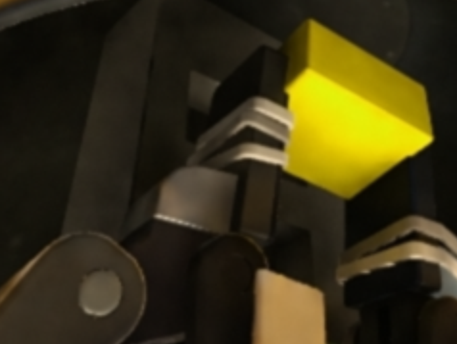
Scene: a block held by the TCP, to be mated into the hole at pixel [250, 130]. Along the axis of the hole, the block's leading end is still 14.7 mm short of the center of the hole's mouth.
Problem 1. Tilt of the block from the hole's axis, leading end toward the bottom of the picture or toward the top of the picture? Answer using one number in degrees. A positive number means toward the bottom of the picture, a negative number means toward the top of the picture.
6

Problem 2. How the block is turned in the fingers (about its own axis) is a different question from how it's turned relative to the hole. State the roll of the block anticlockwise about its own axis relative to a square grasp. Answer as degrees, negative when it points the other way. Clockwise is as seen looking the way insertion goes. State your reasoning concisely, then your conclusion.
Across its leading end, its midline runs from (231, 117) to (348, 173)
Square in the fingers, that would run from (231, 122) to (348, 169)
So it's rolled about 5° clockwise
So: -5

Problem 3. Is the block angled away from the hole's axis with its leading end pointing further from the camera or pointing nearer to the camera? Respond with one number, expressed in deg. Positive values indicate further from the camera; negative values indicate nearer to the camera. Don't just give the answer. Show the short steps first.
If it were straight, the block would be seen about 52° from end-on
It's seen about 49° from end-on
Its tail end leans 52 - 49 = 3° nearer to the camera, so its leading end points further from the camera
So: 3

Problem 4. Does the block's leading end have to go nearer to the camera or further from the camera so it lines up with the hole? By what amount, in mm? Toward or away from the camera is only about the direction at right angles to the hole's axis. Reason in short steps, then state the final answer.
Leading end at (293, 146), hole at (250, 130)
Gap along the axis ≈ 14.7 mm
Pushed straight in, it lands at (251, 173)
Its miss has a component of 22.5 px nearer to the camera
Scale that way ≈ 2.74 px/mm
Offset = 22.5 / 2.74 = 8.2 mm
So: Further, 8.2 mm

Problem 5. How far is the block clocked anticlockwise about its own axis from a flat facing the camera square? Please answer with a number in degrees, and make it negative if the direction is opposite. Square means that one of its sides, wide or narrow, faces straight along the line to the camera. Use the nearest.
36

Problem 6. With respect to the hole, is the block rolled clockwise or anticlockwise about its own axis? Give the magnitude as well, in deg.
Clockwise, 8°

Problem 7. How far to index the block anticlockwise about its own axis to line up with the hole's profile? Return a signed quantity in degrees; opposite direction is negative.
8

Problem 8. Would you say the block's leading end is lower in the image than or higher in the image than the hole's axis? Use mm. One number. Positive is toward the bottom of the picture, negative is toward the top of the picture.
8.8
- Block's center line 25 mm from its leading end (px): (365, 86)
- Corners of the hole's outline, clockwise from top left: (190, 69), (302, 122), (307, 188), (184, 140)
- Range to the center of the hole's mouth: 14.9 cm
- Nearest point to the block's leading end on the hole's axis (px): (289, 103)
